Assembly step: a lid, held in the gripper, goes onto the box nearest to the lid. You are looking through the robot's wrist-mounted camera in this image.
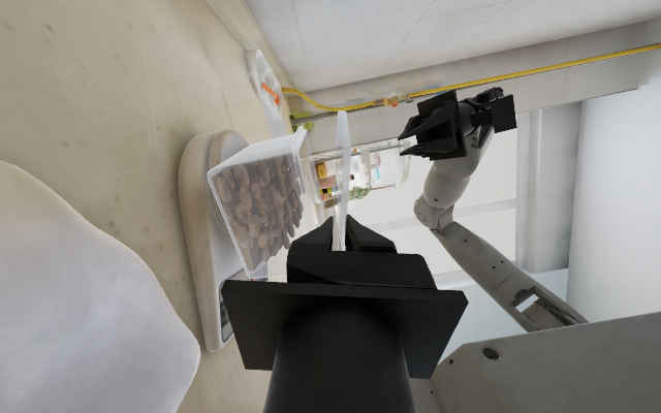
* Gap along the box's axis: 23.9 mm
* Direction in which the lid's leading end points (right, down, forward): [-1.00, -0.04, 0.02]
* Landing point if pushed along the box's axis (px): (313, 187)
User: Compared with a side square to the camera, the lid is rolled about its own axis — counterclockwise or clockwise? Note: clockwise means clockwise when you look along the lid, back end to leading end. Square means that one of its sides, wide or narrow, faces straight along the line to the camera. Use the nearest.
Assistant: Counterclockwise
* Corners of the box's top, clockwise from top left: (306, 128), (323, 208), (326, 277), (296, 150)
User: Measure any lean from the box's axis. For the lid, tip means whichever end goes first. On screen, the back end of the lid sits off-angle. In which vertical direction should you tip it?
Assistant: Up
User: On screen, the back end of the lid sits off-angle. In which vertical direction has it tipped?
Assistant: Down
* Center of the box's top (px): (314, 189)
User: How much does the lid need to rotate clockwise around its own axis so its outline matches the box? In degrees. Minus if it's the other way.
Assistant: 7
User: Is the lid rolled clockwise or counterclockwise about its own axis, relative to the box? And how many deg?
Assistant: Counterclockwise, 7°
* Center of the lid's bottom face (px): (335, 183)
